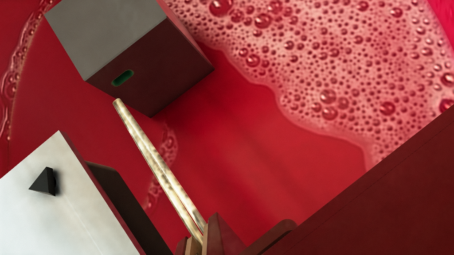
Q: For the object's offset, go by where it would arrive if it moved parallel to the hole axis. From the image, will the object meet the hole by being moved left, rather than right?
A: No
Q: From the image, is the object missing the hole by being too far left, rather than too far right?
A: Yes
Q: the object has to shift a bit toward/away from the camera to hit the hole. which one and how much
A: away, 3 mm
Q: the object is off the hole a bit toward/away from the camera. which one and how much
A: toward, 3 mm
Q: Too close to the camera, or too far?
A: Too close.
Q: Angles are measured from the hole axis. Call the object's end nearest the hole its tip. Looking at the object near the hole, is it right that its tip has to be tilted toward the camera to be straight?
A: Yes
